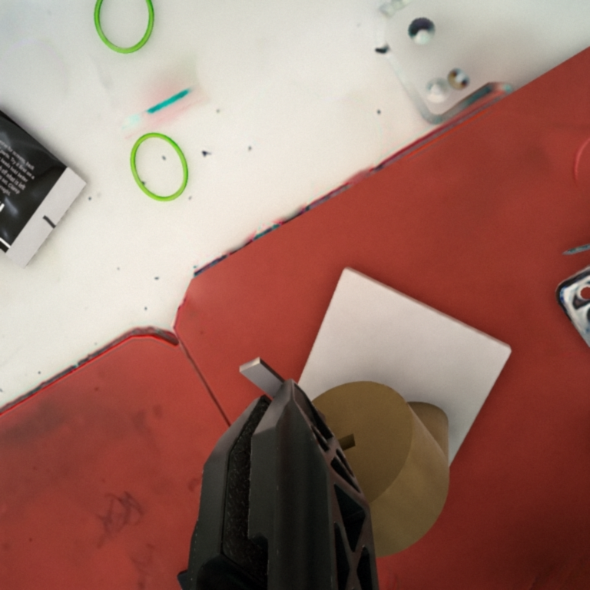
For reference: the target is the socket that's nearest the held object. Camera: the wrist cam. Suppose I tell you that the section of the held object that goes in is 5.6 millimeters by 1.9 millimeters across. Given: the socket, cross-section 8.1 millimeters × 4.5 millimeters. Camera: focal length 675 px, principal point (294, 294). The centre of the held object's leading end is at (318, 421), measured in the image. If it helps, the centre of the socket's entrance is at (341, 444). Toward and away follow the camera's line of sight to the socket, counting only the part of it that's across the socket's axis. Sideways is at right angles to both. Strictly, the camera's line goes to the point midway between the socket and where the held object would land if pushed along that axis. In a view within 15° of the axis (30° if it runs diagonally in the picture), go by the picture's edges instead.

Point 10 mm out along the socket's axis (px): (325, 426)
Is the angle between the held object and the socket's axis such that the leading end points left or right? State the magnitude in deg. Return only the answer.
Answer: 5° right
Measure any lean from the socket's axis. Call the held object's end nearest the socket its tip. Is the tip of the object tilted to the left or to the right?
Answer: The tip is tilted to the right.
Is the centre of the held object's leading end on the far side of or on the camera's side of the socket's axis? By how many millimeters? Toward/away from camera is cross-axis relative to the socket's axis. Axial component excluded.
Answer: 0 mm
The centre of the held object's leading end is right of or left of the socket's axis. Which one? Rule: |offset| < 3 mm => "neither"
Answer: neither
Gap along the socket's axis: 14 mm
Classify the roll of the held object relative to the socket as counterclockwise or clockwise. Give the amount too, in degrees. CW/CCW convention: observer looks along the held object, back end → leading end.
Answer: 1° clockwise
